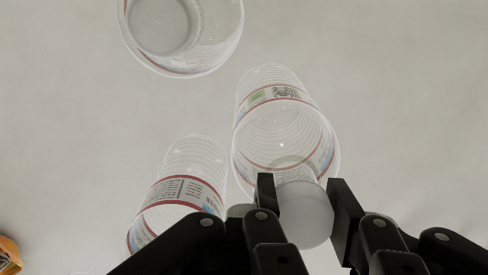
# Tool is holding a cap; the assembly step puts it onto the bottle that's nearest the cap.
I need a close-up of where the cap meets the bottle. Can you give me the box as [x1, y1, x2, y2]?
[230, 130, 370, 270]
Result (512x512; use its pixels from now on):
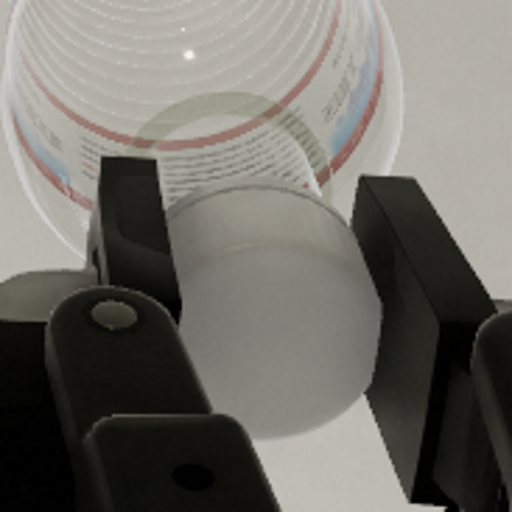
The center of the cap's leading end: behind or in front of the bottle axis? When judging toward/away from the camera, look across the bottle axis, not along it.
behind
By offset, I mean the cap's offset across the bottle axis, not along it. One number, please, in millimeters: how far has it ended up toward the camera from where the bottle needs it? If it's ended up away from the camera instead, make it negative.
-1.8 mm
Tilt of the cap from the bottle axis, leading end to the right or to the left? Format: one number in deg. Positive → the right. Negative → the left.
0
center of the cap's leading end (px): [247, 279]
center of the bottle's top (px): [224, 195]
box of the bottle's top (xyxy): [114, 95, 332, 290]
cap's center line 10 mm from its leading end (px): [259, 323]
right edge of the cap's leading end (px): [360, 251]
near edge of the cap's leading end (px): [221, 179]
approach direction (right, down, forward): [0.00, -0.36, 0.93]
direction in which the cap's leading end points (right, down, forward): [-0.01, -0.34, 0.94]
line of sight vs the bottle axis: 29°
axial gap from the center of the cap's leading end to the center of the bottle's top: 18.7 mm
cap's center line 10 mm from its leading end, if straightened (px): [259, 324]
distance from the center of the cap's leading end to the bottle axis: 1.8 mm
